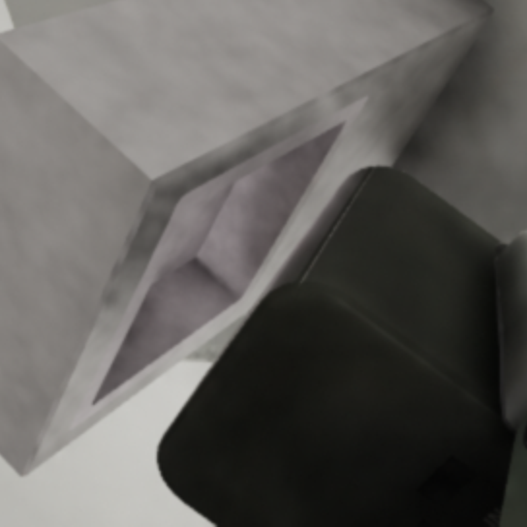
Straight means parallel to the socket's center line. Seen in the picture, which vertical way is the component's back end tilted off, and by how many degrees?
Up, 7°

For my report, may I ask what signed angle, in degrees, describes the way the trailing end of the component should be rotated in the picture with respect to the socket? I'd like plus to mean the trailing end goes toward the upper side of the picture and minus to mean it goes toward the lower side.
-7°

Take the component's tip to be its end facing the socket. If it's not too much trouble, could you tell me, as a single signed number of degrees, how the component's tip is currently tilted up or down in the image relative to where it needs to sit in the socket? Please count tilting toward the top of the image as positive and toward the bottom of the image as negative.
-7°

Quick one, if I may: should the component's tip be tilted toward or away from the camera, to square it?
Away

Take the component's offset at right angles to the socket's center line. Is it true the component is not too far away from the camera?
Yes

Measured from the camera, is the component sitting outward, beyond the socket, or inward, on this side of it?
Inward

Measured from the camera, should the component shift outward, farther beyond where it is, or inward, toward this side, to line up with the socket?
Outward
